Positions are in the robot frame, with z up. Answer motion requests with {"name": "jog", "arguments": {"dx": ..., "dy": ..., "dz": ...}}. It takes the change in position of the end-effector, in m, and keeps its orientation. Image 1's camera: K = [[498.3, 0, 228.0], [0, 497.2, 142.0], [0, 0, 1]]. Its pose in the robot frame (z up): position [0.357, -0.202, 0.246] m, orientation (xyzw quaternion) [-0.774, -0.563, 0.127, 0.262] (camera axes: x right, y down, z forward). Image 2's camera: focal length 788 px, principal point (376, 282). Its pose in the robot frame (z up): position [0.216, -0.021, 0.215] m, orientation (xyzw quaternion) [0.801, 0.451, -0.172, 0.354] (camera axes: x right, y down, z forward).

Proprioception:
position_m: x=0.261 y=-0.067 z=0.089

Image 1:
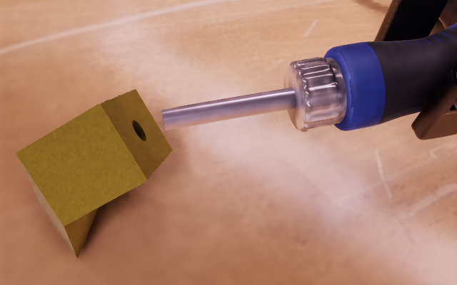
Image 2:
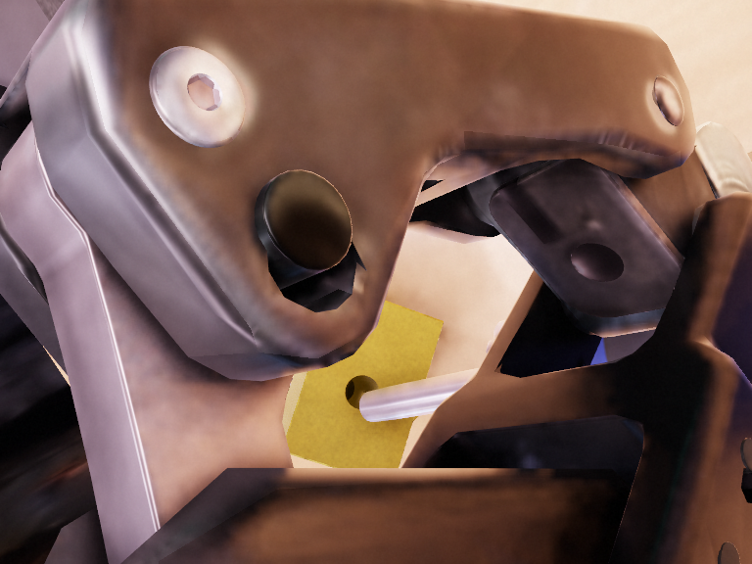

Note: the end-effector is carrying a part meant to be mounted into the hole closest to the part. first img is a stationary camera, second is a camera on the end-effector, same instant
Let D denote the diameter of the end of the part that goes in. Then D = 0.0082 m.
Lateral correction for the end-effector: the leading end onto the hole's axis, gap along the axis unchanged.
{"name": "jog", "arguments": {"dx": -0.003, "dy": 0.001, "dz": -0.001}}
